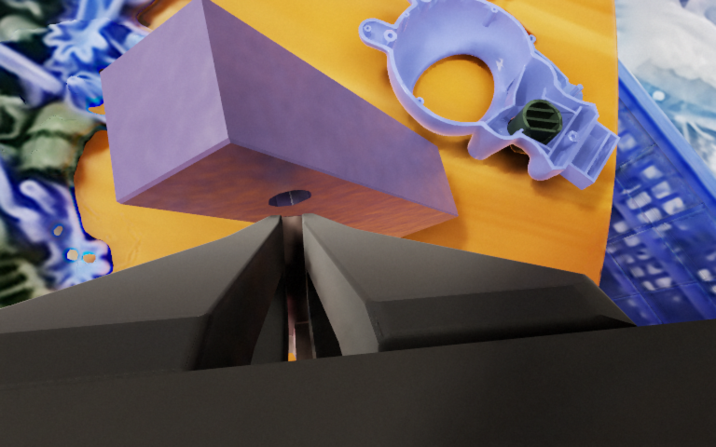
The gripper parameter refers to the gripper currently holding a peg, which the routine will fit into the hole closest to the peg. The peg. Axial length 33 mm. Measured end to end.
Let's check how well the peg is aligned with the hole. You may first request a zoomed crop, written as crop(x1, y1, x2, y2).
crop(200, 170, 380, 350)
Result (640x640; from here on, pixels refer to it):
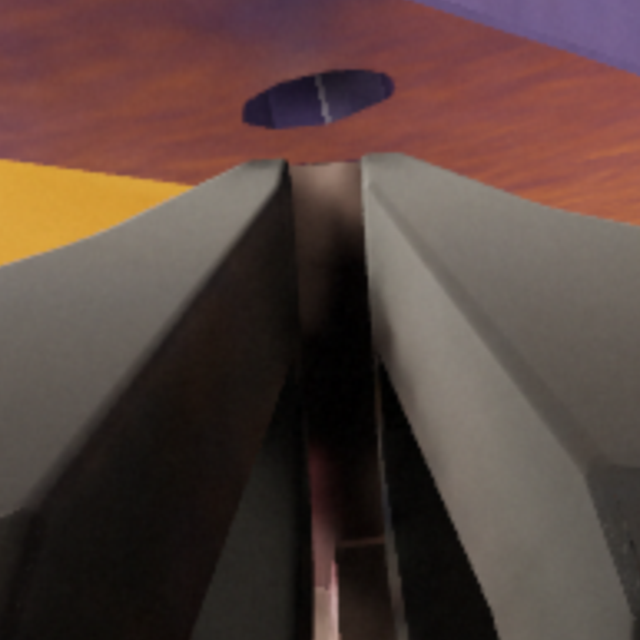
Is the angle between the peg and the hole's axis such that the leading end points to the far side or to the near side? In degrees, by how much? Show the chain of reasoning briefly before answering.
If it were straight, the peg would be seen about 73° from end-on
It's seen about 91° from end-on
Its back end leans 91 - 73 = 18° to the far side, so its leading end points to the near side
So: near side, 18°
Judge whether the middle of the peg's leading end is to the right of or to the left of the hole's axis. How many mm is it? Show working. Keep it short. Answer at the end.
Leading end at (326, 162), hole at (317, 100)
Gap along the axis ≈ 4.2 mm
Pushed straight in, it lands at (312, 101)
Its miss has a component of 5.3 px left
Scale that way ≈ 15.73 px/mm
Offset = 5.3 / 15.73 = 0.3 mm
So: left, 0.3 mm
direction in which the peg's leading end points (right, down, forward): [-0.06, -1.00, -0.04]
